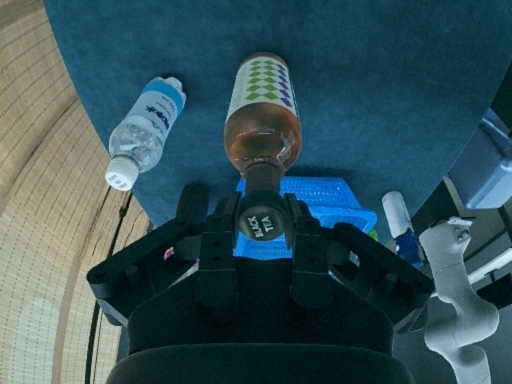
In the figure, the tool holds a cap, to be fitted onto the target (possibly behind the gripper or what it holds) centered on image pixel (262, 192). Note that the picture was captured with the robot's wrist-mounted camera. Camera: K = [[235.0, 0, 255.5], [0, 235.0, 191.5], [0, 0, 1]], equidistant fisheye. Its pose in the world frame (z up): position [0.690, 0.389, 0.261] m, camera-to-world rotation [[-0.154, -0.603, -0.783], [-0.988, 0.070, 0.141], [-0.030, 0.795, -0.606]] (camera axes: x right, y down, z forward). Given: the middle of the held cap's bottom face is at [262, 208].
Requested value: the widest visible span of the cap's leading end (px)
47
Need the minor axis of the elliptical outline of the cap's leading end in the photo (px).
38
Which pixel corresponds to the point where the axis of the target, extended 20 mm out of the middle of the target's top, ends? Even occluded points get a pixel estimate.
[261, 218]
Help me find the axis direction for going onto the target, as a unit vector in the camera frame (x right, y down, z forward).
[0.03, -0.79, 0.61]
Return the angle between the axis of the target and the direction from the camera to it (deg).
53
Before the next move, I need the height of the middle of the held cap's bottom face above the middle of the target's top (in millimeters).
12.9
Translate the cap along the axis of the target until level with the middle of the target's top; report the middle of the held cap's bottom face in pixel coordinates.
[262, 192]
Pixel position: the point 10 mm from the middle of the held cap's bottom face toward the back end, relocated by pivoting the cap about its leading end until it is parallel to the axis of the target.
[262, 222]
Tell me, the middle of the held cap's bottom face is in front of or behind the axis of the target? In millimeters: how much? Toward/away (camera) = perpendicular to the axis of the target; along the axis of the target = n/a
0.2 mm behind
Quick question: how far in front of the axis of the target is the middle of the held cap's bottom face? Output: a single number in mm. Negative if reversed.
-0.2
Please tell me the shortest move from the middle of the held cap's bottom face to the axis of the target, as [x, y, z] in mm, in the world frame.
[0.3, 0.6, 0.0]
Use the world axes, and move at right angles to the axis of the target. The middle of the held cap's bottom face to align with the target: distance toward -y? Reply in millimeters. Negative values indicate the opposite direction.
-0.6
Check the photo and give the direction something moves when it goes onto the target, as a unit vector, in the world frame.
[0.00, 0.00, -1.00]
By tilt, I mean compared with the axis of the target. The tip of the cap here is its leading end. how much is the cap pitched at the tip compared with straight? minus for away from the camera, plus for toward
-21°
